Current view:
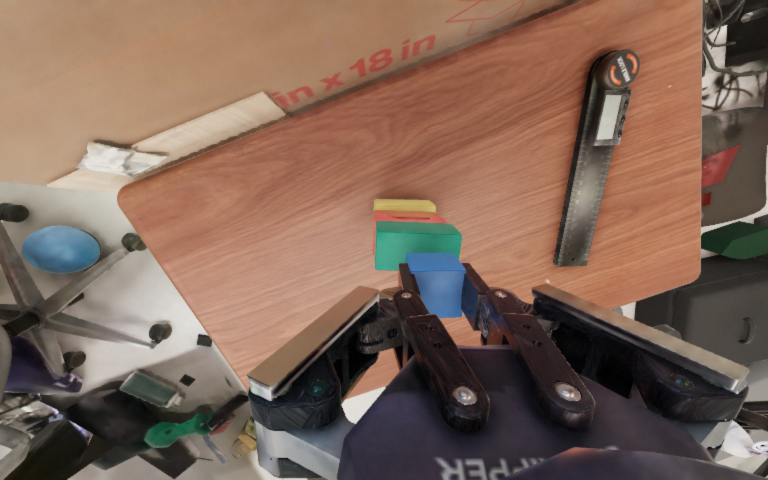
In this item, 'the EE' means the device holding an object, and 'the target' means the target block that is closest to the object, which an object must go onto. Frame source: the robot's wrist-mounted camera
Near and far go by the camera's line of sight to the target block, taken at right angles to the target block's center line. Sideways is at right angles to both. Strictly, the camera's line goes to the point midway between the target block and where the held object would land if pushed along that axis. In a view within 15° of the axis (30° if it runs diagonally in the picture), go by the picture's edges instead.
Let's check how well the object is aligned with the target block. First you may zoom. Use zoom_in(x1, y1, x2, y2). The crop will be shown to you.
zoom_in(310, 170, 490, 350)
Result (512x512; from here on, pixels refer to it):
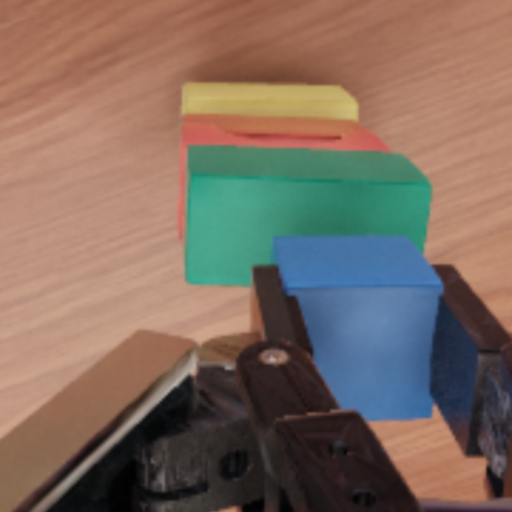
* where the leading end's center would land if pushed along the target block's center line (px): [320, 262]
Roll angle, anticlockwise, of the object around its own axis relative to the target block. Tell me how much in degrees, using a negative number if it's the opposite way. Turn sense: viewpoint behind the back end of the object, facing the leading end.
3
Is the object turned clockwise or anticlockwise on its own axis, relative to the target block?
anticlockwise
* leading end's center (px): [336, 295]
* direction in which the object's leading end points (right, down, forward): [-0.03, -0.29, 0.96]
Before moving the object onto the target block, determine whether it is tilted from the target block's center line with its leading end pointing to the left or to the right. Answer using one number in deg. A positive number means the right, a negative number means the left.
1
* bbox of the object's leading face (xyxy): [268, 234, 407, 353]
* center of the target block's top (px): [308, 234]
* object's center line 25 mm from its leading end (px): [359, 346]
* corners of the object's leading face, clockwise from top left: [271, 235], [407, 234], [398, 352], [268, 353]
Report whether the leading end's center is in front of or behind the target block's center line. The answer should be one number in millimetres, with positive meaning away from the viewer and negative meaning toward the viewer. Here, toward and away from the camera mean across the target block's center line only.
8.0
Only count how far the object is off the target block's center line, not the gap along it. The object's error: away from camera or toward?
Away from the camera.
